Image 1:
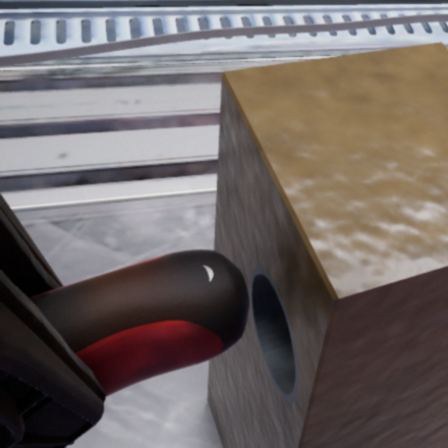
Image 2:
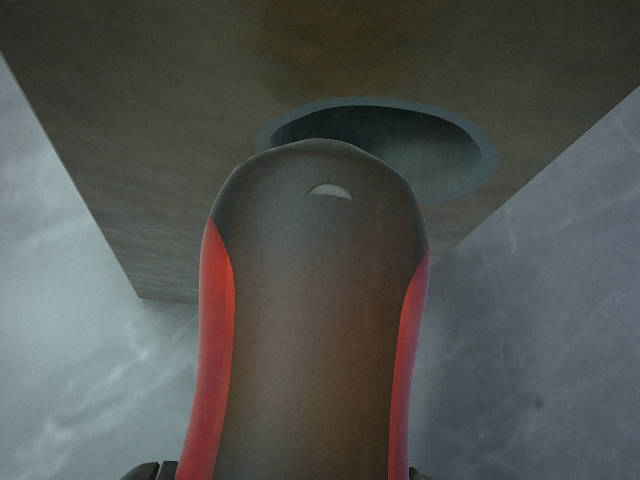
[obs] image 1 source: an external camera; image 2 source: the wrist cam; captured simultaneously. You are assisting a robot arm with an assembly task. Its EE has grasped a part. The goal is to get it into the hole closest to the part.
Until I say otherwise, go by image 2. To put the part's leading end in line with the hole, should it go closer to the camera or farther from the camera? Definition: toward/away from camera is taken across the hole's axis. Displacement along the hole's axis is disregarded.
farther

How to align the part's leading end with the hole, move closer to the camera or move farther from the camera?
farther

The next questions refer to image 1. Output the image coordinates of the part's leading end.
(243, 287)

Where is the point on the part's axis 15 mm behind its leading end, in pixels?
(160, 315)

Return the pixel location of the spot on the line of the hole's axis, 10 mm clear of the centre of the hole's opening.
(220, 349)

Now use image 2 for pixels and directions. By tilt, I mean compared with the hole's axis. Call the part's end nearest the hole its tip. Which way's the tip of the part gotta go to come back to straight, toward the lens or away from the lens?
Away

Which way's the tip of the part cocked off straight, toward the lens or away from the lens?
Toward

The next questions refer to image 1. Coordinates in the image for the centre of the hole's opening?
(272, 333)

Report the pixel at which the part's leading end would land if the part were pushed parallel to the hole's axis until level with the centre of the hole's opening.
(264, 281)

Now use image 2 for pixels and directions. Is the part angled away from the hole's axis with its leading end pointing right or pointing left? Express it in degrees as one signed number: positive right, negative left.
0

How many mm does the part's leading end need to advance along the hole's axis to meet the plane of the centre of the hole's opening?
4 mm

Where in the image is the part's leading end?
(326, 154)

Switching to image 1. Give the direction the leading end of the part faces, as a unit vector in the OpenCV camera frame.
[0.89, -0.26, 0.38]

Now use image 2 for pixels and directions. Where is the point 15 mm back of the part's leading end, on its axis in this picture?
(309, 317)

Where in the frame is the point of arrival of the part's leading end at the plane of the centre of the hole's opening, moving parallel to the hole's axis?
(330, 115)

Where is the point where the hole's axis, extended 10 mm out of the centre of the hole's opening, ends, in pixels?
(367, 250)

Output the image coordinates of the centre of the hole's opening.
(374, 161)

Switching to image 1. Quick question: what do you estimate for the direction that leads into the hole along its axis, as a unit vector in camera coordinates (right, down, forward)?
[0.87, -0.18, 0.45]

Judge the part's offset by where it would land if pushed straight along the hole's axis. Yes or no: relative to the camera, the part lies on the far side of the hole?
No

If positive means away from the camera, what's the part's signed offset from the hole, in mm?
-4 mm
